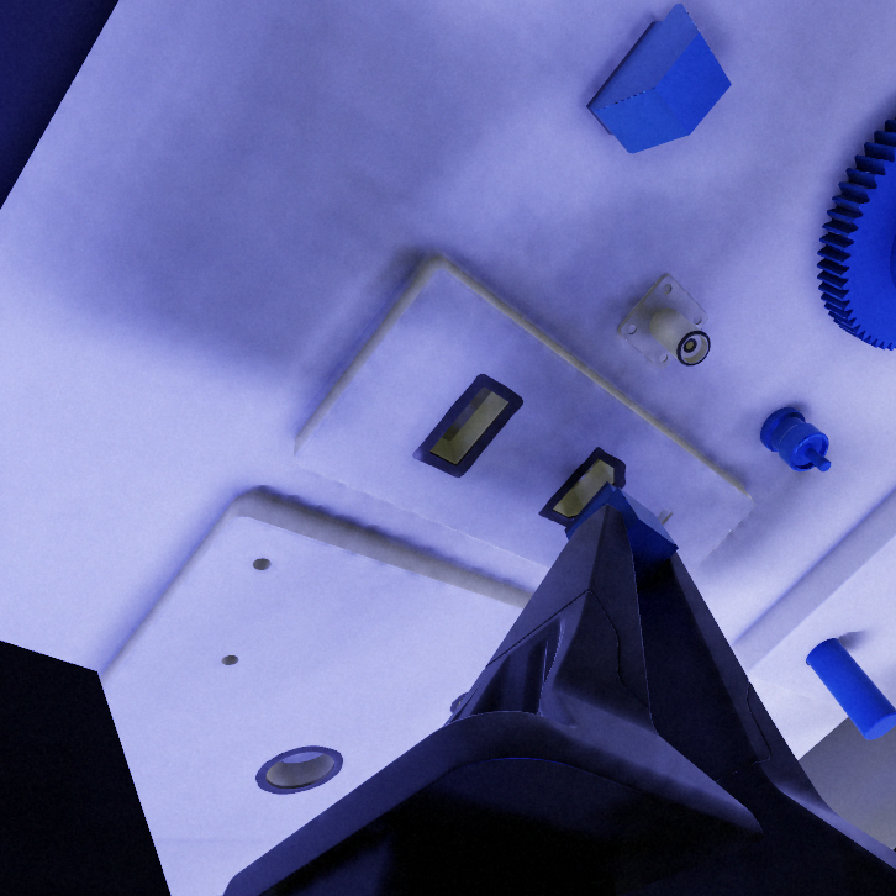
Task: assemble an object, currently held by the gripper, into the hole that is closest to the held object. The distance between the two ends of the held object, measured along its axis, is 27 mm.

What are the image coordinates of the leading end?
(597, 513)

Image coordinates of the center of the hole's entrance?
(588, 492)

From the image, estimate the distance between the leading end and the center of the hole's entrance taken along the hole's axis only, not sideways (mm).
8

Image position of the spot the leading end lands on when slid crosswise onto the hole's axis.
(599, 511)

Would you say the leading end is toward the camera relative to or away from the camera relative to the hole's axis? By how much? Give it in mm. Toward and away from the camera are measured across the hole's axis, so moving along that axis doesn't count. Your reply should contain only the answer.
0 mm

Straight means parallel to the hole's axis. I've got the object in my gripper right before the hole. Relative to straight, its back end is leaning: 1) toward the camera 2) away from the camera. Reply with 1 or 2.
1

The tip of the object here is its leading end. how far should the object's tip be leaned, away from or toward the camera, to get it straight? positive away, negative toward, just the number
-15°
